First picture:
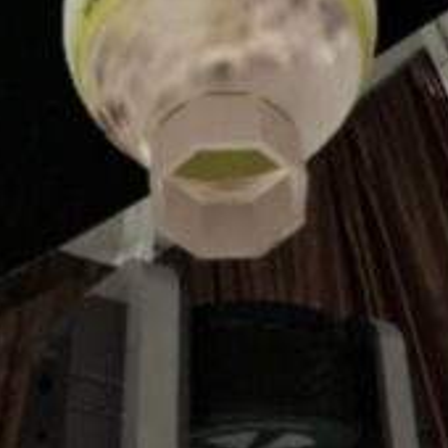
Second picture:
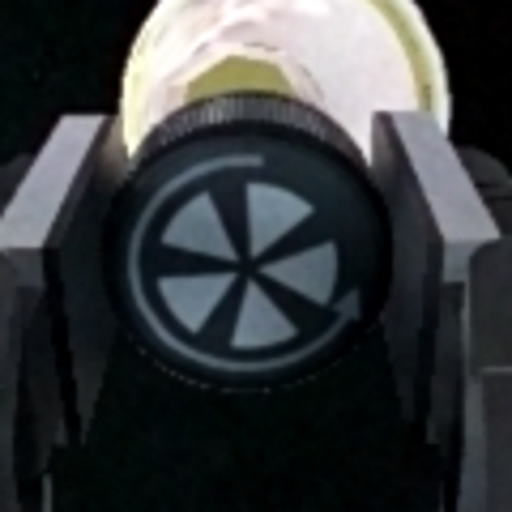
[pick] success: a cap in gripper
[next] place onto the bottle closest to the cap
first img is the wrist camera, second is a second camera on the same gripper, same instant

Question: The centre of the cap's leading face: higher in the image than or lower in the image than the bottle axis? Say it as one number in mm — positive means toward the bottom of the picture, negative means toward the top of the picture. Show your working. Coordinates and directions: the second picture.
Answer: Leading end at (247, 216), bottle at (232, 130)
Gap along the axis ≈ 20.9 mm
Pushed straight on, it lands at (271, 191)
Its miss has a component of 59.9 px toward the bottom of the picture
Scale that way ≈ 6.95 px/mm
Offset = 59.9 / 6.95 = 8.6 mm
Answer: 8.6
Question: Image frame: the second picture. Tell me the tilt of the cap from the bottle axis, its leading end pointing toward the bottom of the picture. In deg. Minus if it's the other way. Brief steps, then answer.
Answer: Leading end at (247, 216)
10 mm back along its center line: (247, 247)
If it were straight, that would be at (233, 232)
The difference has a component of 14.5 px toward the bottom of the picture
At about 8.86 px/mm, that's 14.5 / 8.86 = 1.6 mm
Its tail end leans asin(1.6 / 10) = 9° that way, so its leading end points toward the top of the picture
Answer: -9
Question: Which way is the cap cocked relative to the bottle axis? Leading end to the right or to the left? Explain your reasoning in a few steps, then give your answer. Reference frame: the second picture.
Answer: Leading end at (247, 216)
10 mm back along its center line: (247, 247)
If it were straight, that would be at (233, 232)
The difference has a component of 14.0 px to the right
At about 8.98 px/mm, that's 14.0 / 8.98 = 1.6 mm
Its tail end leans asin(1.6 / 10) = 9° that way, so its leading end points to the left
Answer: Left
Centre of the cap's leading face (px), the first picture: (235, 351)
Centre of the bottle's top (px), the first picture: (228, 203)
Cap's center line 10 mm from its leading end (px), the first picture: (241, 414)
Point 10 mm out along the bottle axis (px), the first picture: (231, 249)
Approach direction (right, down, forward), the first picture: [-0.09, -0.50, 0.86]
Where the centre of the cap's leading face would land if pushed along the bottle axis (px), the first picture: (228, 250)
